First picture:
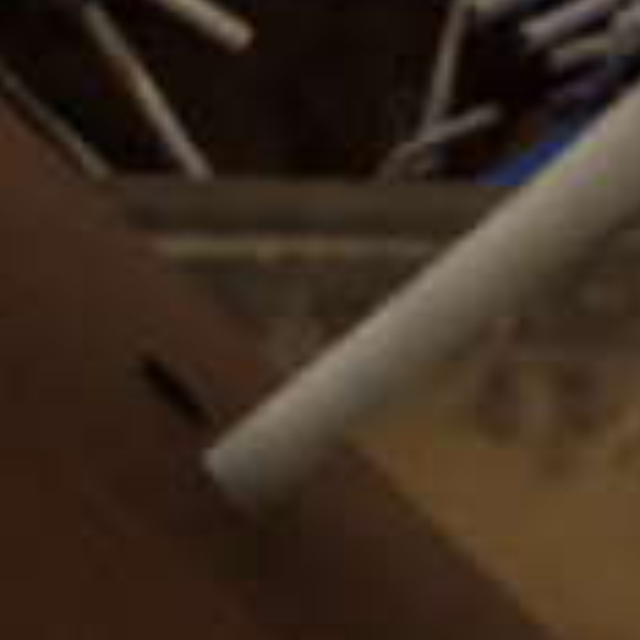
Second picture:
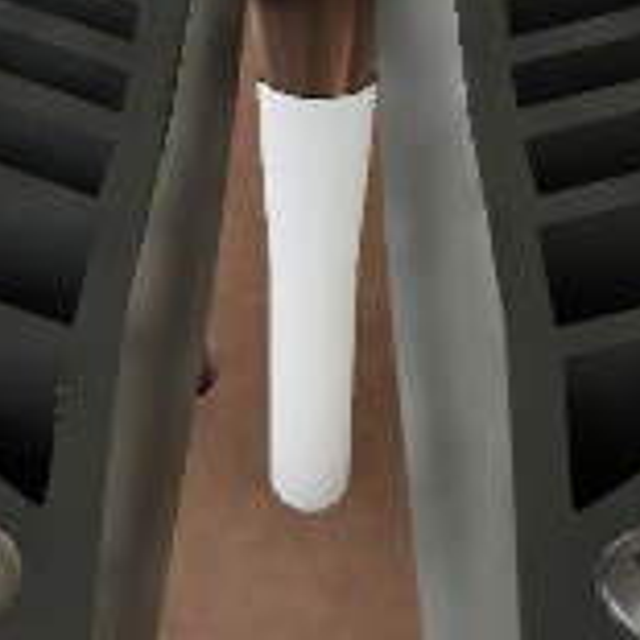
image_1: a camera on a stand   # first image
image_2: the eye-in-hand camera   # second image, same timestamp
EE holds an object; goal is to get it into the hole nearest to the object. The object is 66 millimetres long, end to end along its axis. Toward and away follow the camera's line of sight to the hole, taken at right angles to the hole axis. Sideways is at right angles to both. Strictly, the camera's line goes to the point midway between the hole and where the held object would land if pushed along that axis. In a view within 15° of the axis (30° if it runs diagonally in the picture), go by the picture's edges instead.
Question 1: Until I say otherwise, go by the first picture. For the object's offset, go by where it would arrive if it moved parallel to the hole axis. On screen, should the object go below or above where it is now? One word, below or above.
above

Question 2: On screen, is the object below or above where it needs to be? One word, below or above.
below

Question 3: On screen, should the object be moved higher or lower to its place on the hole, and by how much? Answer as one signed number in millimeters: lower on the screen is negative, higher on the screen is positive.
+6.3 mm

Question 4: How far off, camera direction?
9.7 mm too close to the camera.

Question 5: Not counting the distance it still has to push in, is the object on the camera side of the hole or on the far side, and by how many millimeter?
On the camera side, 9.7 mm.

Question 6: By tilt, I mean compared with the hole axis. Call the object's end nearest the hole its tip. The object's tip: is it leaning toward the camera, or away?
toward

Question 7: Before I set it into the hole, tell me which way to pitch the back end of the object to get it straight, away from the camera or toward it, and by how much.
Toward the camera by 7°

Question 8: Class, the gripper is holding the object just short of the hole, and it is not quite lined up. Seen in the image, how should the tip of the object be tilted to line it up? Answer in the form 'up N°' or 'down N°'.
down 3°

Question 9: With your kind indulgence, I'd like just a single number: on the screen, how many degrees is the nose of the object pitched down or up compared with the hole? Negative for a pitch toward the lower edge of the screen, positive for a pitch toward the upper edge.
+3°

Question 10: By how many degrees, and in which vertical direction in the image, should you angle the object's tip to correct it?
3° down
